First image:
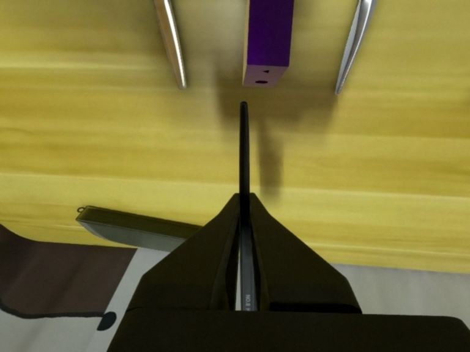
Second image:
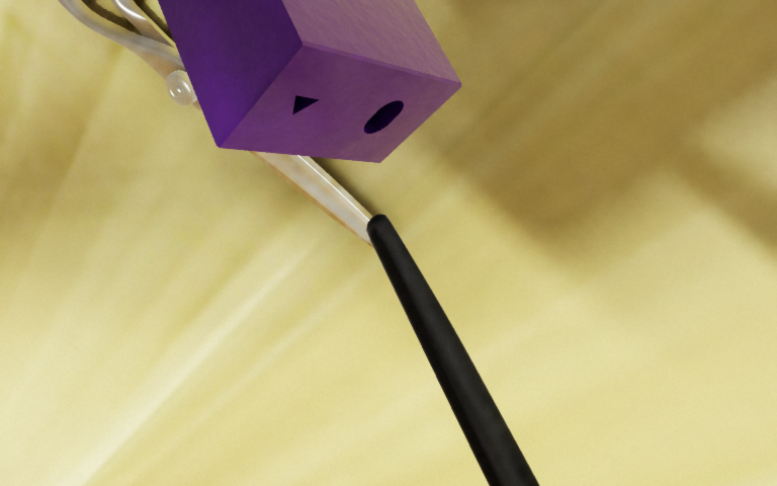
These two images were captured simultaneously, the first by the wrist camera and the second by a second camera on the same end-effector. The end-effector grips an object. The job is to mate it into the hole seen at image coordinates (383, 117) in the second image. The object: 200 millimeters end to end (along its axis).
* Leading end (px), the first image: [243, 101]
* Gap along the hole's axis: 11.1 mm
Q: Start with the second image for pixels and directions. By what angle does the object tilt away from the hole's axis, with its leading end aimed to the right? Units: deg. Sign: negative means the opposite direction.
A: -2
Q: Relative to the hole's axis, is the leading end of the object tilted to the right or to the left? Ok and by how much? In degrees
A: Left, 2 deg
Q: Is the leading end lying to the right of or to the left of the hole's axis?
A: Left
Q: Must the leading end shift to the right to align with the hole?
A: Yes
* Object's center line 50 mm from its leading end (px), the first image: [244, 184]
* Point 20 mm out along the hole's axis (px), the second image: [443, 233]
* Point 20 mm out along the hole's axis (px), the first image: [259, 117]
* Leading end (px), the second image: [373, 217]
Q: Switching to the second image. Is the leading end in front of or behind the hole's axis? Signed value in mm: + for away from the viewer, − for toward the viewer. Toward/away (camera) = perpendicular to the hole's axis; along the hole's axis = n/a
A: 5.8
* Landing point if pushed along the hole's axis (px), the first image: [244, 81]
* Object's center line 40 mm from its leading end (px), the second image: [507, 471]
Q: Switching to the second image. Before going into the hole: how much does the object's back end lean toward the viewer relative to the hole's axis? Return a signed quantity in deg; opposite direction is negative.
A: 3
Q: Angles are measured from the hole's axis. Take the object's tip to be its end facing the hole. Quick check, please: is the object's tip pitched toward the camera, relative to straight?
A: No
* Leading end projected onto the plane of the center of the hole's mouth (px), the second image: [344, 157]
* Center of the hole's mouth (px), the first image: [261, 82]
